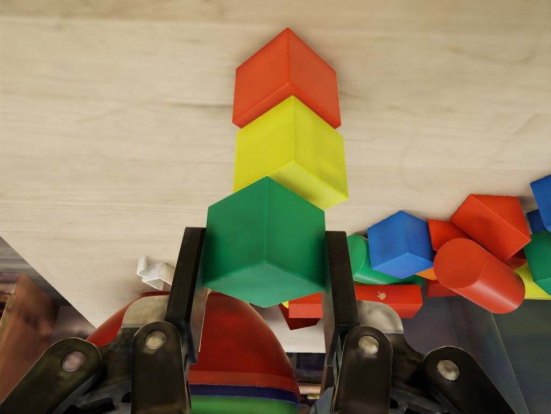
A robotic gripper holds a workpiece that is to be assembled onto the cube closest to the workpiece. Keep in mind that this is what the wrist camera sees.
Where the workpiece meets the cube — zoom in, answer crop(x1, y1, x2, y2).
crop(70, 70, 380, 380)
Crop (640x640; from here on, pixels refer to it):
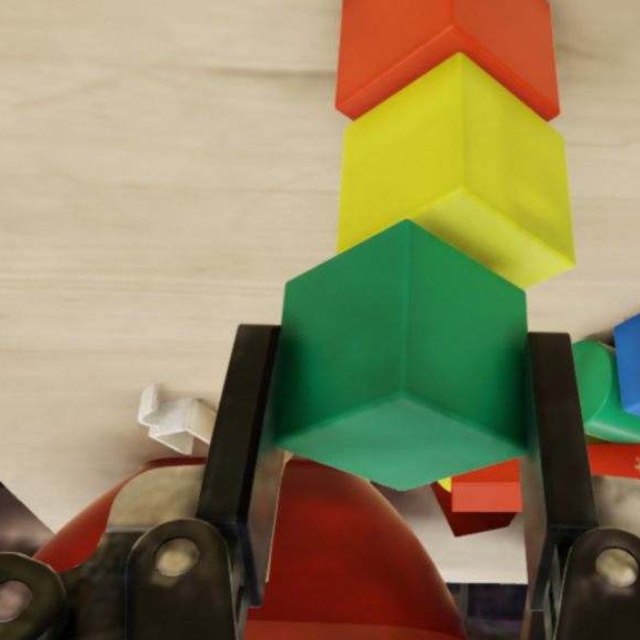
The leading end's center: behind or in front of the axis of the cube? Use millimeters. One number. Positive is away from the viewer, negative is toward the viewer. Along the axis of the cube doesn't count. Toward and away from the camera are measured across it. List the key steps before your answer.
Leading end at (406, 285), cube at (456, 263)
Gap along the axis ≈ 3.0 mm
Pushed straight on, it lands at (406, 270)
Its miss has a component of 6.9 px away from the viewer
Scale that way ≈ 3.17 px/mm
Offset = 6.9 / 3.17 = 2.2 mm
=> 2.2
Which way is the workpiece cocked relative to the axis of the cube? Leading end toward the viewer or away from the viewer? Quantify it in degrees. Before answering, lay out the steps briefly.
If it were straight, the workpiece would be seen about 59° from end-on
It's seen about 59° from end-on
Its back end leans 59 - 59 = 0°
=> 0°
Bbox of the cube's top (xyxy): [332, 188, 579, 323]
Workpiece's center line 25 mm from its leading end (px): (402, 424)
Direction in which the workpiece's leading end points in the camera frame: [0.01, -0.86, 0.52]
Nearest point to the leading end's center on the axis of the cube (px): (456, 278)
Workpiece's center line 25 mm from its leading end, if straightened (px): (403, 423)
